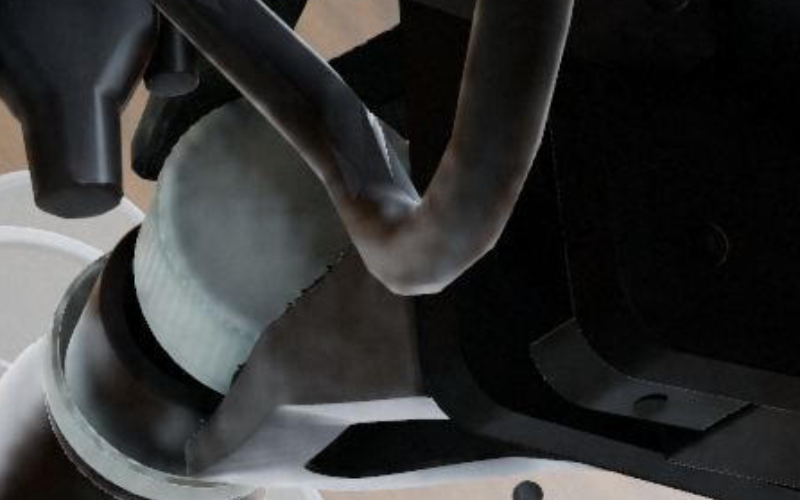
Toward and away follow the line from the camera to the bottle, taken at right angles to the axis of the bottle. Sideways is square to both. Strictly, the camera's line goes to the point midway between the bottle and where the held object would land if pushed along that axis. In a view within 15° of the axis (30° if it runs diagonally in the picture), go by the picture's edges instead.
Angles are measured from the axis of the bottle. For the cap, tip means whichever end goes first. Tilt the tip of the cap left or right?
Left
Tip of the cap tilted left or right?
Right
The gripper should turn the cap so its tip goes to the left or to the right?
So the tip goes to the left.
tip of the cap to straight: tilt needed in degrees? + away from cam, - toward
-3°
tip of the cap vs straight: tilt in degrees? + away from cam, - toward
+3°
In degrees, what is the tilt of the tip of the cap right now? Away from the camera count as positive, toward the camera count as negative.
+3°
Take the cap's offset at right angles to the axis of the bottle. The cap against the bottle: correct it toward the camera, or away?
toward the camera
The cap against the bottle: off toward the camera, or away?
away
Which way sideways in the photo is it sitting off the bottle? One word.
right
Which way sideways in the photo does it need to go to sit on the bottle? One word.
left
